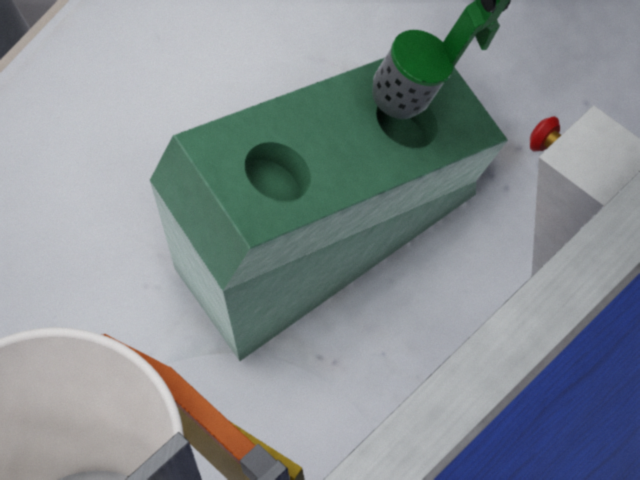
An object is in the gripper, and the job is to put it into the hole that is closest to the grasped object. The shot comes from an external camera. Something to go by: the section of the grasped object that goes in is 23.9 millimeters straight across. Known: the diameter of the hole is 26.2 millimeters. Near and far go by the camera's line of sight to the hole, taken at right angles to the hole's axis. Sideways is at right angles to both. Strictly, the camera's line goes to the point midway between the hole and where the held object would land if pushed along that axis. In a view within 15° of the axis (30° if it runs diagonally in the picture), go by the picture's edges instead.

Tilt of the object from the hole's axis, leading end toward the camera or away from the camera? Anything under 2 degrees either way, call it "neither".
neither

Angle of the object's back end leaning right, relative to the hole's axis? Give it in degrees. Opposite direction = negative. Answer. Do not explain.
-1

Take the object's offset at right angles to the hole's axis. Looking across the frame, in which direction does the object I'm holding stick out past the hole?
To the left.

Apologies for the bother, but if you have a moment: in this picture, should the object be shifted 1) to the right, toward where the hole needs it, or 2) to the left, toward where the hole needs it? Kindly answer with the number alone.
1

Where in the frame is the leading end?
(396, 98)

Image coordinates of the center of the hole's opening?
(407, 120)

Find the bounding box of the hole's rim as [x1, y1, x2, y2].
[376, 92, 437, 147]

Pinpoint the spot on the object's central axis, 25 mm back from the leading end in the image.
(421, 59)

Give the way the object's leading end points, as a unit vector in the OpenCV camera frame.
[-0.34, 0.52, 0.78]

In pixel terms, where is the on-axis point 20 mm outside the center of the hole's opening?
(427, 90)

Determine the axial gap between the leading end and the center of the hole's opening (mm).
10.7

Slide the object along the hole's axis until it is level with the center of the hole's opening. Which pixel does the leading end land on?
(385, 113)

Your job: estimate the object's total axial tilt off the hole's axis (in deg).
1
